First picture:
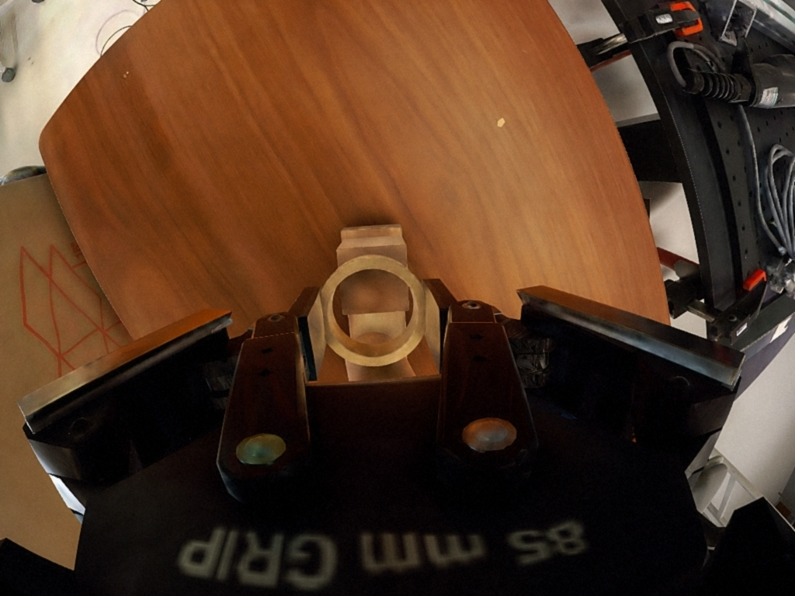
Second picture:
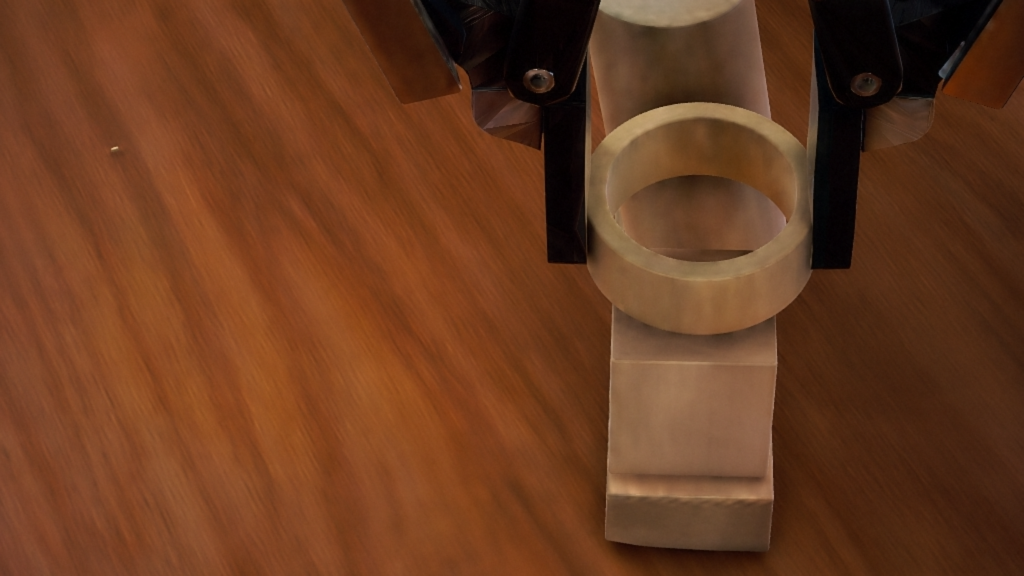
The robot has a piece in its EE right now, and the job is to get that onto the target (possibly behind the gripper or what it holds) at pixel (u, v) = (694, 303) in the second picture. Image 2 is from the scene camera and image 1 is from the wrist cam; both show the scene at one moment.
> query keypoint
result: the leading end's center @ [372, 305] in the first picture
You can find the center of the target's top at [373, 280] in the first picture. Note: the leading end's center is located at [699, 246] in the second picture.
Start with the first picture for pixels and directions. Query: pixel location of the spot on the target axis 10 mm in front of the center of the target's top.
[373, 287]
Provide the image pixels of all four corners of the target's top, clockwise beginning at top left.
[335, 248], [406, 243], [409, 311], [342, 315]
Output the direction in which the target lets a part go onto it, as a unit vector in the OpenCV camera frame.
[-0.06, -0.30, 0.95]
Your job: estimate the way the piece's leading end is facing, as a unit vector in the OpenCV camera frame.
[-0.07, -0.18, 0.98]
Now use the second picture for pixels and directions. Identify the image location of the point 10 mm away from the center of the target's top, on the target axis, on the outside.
[696, 260]
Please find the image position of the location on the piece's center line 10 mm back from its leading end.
[700, 208]
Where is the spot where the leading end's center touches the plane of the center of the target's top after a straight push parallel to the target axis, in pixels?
[698, 268]
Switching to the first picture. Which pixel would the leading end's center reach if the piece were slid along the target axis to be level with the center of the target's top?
[373, 301]
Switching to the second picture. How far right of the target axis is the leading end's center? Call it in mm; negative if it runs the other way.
0.4
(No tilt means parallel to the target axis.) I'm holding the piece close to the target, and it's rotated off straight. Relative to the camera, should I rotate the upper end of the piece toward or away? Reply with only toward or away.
away
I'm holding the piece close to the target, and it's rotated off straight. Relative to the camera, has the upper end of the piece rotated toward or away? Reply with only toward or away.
toward
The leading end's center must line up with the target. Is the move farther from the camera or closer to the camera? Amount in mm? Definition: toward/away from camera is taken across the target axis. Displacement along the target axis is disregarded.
8.8 mm closer
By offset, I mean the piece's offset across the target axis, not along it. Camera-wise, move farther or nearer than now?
Nearer
